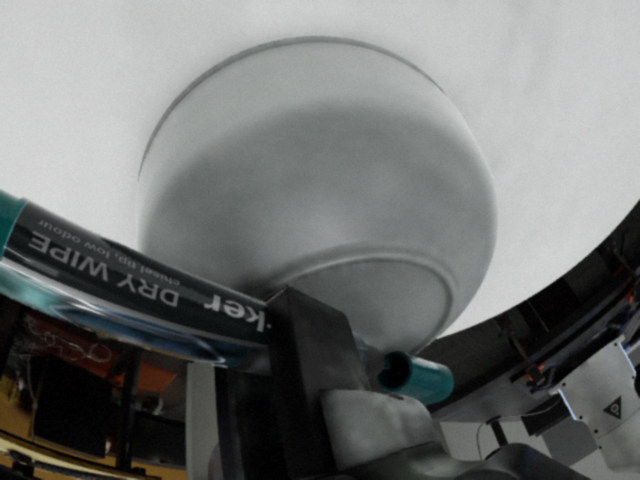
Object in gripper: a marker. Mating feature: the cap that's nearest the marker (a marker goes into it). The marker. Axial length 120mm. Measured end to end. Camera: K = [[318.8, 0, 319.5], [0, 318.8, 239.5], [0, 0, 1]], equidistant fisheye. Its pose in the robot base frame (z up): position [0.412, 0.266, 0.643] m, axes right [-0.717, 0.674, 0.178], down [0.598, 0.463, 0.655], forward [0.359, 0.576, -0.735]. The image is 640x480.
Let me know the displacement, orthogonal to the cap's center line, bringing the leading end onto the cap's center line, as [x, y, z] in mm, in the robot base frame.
[2.9, 0.0, -0.9]

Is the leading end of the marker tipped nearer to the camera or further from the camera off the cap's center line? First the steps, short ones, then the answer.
Leading end at [386, 364]
50 mm back along its center line: [282, 342]
If it were straight, that would be at [277, 321]
The difference has a component of 11.6 px nearer to the camera
At about 2.44 px/mm, that's 11.6 / 2.44 = 4.8 mm
Its back end leans asin(4.8 / 50) = 6° that way, so its leading end points further from the camera
Answer: further

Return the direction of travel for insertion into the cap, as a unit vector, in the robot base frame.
[0.00, 1.00, 0.02]

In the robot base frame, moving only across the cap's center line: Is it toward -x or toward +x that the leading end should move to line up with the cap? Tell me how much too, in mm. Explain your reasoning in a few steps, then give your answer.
Move toward the bottom of the picture ≈ 1.4 mm, along [0.69, -0.01, 0.73]
Move further from the camera ≈ 2.8 mm, along [0.73, 0.01, -0.69]
x: 1.4 × 0.69 + 2.8 × 0.73 = 3.0 mm
Answer: +x, 3.0 mm

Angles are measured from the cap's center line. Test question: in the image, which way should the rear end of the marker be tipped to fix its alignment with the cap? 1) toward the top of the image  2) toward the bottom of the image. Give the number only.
1

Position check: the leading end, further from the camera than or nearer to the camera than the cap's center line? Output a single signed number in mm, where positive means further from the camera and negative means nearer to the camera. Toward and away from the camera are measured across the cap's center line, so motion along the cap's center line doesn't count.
-2.8

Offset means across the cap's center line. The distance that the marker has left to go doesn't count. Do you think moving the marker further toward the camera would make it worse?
Yes
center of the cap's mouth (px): [393, 371]
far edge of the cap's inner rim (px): [380, 366]
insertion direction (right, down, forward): [0.68, 0.47, 0.56]
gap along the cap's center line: 10.3 mm
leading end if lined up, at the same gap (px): [379, 366]
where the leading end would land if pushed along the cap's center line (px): [400, 369]
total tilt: 7°
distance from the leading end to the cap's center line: 3.1 mm
